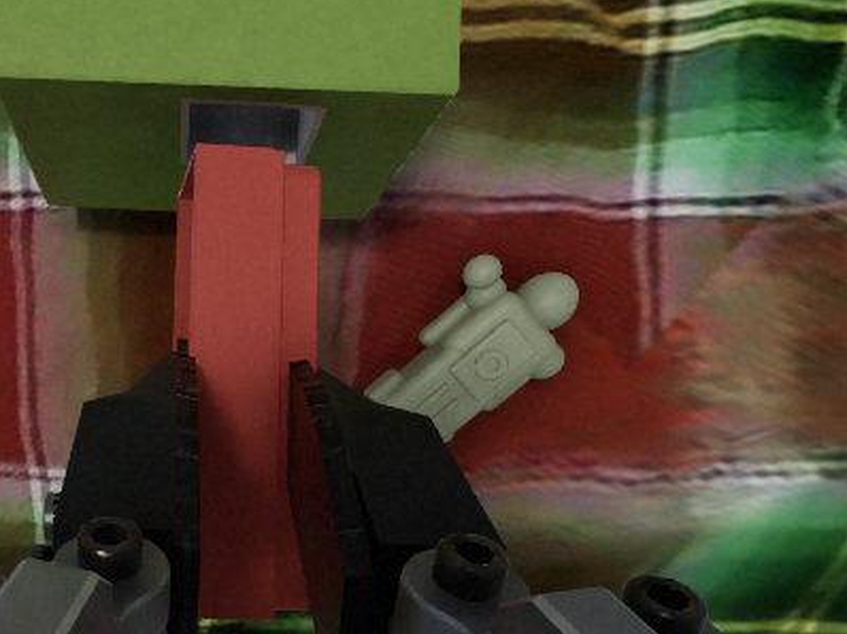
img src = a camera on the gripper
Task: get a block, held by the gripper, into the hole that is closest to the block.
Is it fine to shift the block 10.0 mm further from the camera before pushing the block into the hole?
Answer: No. Turn the block 6 deg anticlockwise, as seen from its tail end. Then make that move, and slide it straight in.
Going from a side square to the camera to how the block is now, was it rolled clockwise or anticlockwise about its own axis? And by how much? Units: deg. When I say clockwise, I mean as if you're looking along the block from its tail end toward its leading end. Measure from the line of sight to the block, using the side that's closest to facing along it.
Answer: Clockwise, 10 deg
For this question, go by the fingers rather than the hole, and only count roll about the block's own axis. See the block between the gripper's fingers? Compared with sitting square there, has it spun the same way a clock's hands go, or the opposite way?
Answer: It has spun the same way as a clock's hands, by 6°.
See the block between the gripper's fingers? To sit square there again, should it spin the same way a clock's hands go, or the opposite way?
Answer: It should spin the opposite way to a clock's hands, by 6°.
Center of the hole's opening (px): (247, 137)
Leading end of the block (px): (245, 175)
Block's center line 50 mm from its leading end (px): (235, 494)
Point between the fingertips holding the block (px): (234, 368)
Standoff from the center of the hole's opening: 10.6 mm
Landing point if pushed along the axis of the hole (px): (248, 111)
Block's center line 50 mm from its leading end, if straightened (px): (228, 494)
